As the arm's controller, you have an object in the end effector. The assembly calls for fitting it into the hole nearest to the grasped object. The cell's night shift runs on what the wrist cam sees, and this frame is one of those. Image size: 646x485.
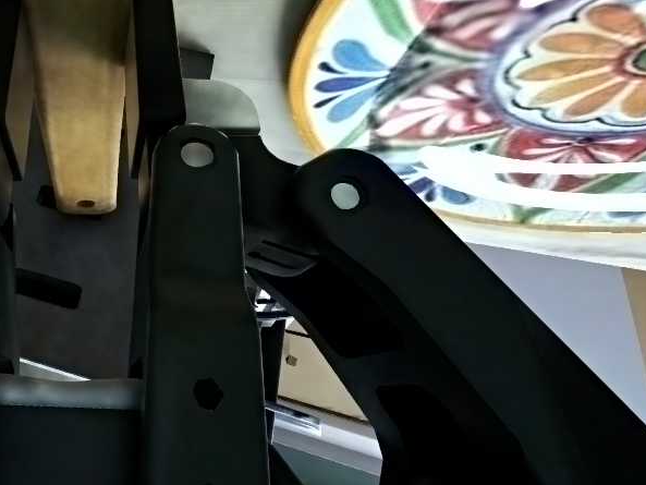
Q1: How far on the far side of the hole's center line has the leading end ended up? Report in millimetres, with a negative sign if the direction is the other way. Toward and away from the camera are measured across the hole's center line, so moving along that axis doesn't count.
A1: -4

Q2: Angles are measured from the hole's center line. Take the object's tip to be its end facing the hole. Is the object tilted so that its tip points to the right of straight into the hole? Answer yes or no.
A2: yes

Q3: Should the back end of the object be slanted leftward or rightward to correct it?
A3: It should be slanted rightward.
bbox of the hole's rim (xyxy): [34, 183, 106, 221]

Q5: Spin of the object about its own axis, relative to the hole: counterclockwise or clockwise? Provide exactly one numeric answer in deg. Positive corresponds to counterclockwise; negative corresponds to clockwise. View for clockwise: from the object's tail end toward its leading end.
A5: 15

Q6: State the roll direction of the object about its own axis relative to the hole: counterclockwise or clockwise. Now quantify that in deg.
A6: counterclockwise, 15°
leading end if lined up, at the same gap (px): (70, 200)
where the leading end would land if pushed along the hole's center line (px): (86, 210)
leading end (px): (86, 208)
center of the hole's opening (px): (70, 202)
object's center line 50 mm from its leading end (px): (85, 163)

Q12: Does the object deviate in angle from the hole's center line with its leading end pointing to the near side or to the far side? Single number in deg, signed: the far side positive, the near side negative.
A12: 4

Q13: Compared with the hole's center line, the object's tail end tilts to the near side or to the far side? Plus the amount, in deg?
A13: near side, 4°
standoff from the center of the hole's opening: 2 mm
